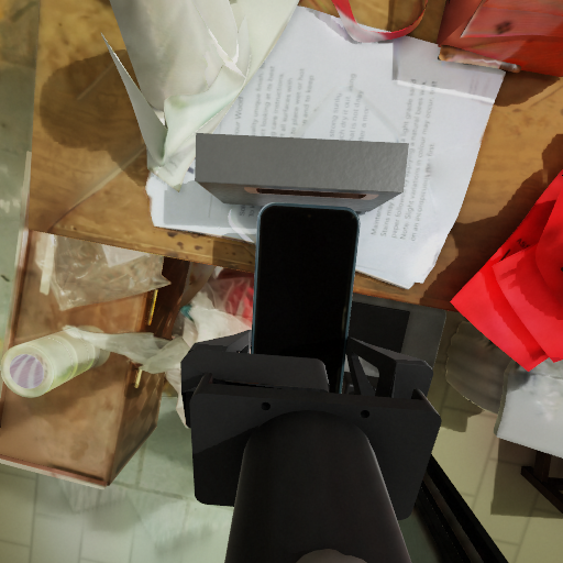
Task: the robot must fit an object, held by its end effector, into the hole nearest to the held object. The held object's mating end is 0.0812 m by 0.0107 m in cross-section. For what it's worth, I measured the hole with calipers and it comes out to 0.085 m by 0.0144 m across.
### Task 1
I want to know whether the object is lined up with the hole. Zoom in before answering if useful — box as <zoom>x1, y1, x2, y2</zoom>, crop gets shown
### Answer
<zoom>180, 160, 420, 400</zoom>
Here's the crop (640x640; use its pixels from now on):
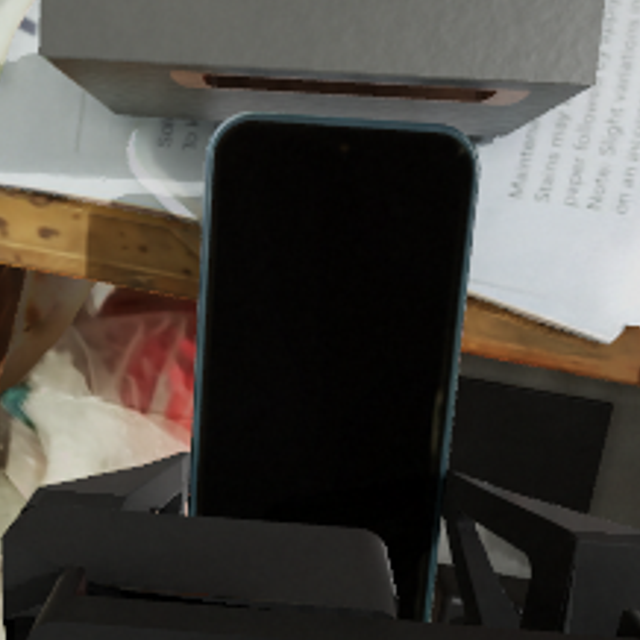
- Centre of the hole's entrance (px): [346, 88]
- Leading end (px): [344, 118]
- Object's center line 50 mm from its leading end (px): [331, 286]
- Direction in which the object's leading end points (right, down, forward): [0.06, -0.99, -0.14]
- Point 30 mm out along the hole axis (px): [338, 191]
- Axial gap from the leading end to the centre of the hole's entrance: 8.6 mm
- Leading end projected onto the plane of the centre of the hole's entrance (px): [347, 88]
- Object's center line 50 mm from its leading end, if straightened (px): [332, 287]
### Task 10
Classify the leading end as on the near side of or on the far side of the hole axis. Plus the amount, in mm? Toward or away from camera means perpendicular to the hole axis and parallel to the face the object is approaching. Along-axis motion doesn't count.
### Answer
Unclear from this view: somewhere between 11.0 mm to the near side and 3.0 mm to the far side. I'd look again from closer, or from another side.
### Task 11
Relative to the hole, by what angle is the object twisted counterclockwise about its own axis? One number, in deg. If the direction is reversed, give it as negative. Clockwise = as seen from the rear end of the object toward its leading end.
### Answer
-1.1
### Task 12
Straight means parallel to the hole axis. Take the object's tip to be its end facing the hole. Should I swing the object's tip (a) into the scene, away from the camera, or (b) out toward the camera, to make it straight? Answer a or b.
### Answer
a
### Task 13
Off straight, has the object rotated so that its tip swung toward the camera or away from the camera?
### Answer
Toward the camera
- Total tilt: 2.3°
